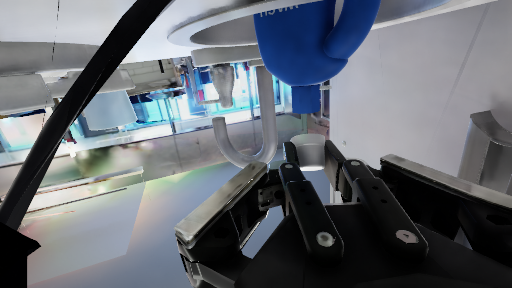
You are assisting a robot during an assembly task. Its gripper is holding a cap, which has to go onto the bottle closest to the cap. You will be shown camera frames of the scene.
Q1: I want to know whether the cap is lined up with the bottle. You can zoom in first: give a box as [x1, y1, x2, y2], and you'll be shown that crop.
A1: [250, 90, 350, 190]
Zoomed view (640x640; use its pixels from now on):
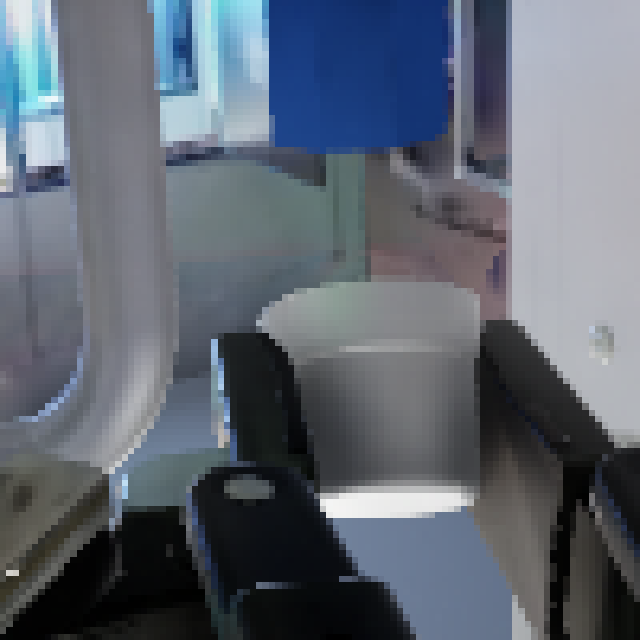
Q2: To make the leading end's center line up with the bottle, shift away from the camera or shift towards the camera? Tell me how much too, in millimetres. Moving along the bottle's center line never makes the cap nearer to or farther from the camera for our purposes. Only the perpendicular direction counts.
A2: Can't tell exactly from this view: somewhere between 12.0 mm towards and 2.0 mm away. A closer look or another angle would help.
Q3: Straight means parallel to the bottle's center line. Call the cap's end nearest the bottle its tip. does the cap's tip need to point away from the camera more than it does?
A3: no
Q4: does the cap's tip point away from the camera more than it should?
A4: yes
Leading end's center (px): (366, 311)
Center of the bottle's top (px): (358, 131)
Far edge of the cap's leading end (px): (371, 340)
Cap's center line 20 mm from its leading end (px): (380, 479)
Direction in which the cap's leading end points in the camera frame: [-0.02, -0.96, 0.27]
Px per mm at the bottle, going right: 9.1
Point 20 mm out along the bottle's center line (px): (364, 299)
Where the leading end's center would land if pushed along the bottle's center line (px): (359, 131)
